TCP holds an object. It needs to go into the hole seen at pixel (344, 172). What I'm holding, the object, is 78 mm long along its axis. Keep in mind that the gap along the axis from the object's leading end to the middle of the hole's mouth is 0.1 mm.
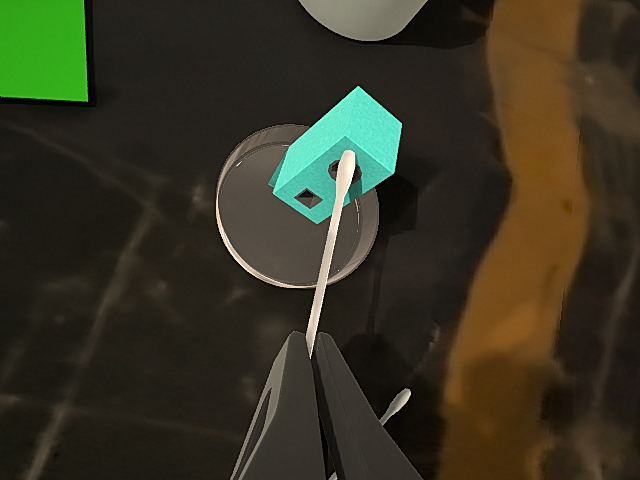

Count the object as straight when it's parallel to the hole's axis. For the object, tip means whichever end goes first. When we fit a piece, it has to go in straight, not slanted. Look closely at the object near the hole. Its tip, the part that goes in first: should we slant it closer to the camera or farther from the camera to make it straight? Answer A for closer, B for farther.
B
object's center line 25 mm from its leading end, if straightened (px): (334, 212)
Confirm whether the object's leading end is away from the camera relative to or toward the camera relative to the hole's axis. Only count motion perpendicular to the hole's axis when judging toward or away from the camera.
toward
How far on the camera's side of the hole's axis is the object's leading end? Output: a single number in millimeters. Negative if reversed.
9.5
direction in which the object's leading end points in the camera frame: [0.20, -0.91, 0.37]
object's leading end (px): (350, 150)
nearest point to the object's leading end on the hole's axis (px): (344, 172)
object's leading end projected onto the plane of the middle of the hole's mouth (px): (350, 149)
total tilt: 15.9 degrees
